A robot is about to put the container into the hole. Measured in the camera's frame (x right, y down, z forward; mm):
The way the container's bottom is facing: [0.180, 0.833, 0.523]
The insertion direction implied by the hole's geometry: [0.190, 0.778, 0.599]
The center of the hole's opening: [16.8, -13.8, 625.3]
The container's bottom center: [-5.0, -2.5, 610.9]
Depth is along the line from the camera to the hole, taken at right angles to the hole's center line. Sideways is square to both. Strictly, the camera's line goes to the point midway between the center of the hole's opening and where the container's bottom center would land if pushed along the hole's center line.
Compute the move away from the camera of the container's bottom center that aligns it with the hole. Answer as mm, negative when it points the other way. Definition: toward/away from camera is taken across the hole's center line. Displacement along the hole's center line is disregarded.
15
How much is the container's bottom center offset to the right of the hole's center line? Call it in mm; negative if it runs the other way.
-24
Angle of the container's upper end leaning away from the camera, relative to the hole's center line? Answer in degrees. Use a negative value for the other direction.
5
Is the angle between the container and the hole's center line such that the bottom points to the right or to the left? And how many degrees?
1° left
